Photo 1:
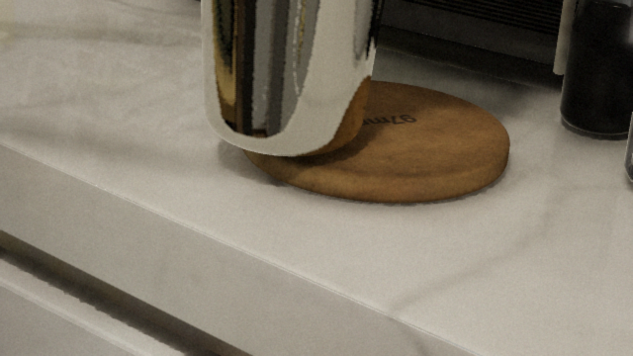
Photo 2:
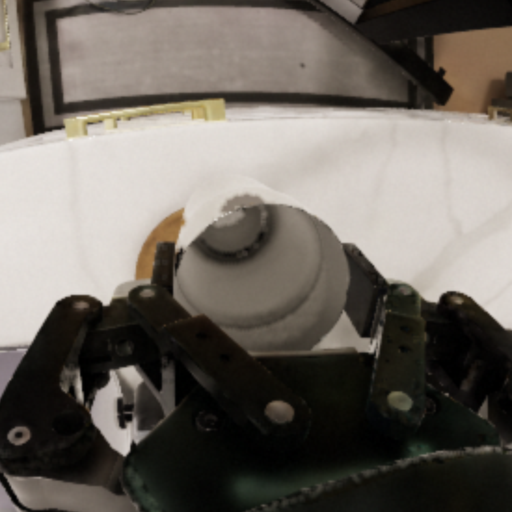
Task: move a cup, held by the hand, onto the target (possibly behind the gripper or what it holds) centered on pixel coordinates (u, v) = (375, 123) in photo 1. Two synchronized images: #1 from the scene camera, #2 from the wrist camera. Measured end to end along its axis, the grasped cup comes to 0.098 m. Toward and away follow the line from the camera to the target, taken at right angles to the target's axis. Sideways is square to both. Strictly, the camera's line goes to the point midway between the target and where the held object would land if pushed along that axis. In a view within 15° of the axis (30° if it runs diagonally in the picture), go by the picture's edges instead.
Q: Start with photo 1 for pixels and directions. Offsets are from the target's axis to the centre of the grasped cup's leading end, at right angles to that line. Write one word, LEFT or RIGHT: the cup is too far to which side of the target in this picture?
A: LEFT
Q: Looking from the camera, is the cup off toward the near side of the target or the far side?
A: Near side
